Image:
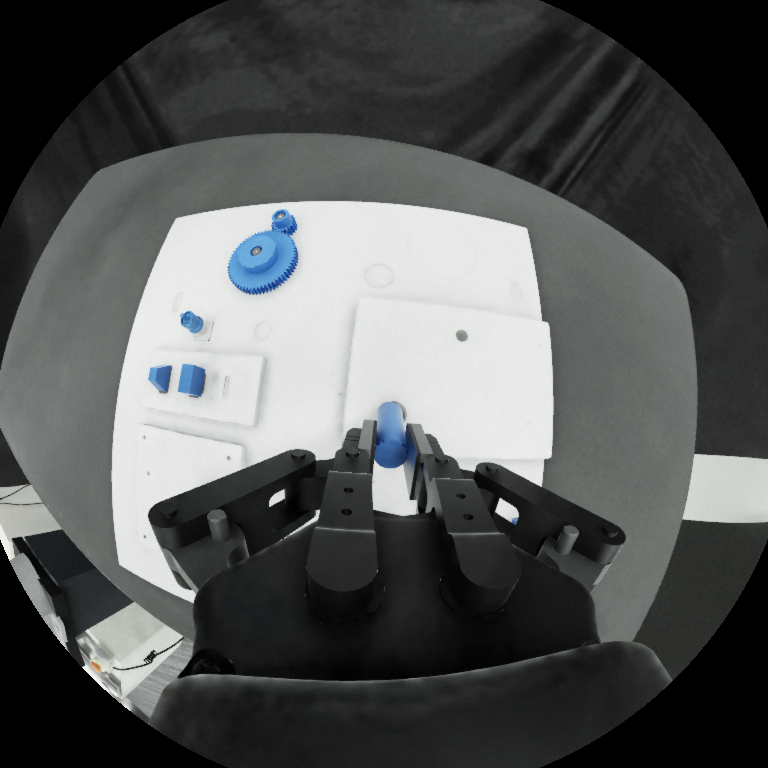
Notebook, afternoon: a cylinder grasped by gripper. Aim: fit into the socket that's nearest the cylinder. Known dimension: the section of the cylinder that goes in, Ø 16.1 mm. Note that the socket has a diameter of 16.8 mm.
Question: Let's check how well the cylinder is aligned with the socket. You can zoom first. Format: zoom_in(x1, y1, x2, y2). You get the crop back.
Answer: zoom_in(320, 340, 440, 460)
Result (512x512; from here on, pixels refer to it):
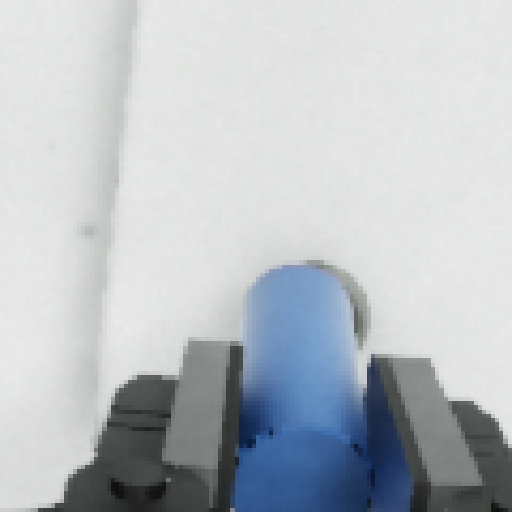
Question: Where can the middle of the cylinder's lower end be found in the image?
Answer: (296, 312)
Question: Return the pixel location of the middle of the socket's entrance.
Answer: (314, 317)
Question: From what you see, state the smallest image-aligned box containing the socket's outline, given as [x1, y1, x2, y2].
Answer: [258, 262, 369, 372]
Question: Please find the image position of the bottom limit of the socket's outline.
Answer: (314, 373)
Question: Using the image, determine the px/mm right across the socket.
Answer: 6.6
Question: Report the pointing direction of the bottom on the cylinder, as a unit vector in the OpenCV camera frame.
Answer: [0.00, -0.28, 0.96]
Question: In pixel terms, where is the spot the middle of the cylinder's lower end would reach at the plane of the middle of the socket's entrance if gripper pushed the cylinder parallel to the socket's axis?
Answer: (295, 315)
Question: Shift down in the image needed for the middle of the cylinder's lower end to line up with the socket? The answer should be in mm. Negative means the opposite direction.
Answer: 0.3
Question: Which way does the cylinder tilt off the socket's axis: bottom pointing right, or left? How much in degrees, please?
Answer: right, 1°
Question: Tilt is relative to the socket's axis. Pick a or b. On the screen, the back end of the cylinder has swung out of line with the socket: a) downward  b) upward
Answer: a
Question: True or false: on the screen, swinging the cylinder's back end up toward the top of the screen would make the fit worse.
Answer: False
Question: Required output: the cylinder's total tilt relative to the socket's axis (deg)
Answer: 27°
